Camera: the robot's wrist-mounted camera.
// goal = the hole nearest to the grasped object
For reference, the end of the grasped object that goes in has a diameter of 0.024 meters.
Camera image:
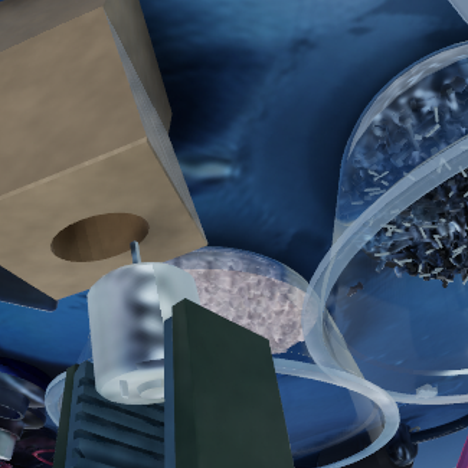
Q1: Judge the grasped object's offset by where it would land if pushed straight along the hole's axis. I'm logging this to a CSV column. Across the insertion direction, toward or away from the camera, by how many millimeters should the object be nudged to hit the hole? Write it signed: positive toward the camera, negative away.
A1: -7.0

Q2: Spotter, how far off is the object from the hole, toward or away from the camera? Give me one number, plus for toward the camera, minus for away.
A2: +7.0 mm

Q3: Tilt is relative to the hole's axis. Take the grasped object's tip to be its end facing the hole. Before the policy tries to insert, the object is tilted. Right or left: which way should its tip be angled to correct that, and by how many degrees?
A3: Left, 6 degrees

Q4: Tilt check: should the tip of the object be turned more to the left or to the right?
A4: left

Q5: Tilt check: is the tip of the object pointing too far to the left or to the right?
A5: right

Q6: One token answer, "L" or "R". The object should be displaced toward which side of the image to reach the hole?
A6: L

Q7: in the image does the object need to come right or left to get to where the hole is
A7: left

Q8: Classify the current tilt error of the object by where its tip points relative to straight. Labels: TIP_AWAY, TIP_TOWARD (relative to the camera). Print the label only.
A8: TIP_AWAY

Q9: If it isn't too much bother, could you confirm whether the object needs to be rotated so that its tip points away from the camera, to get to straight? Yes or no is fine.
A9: No
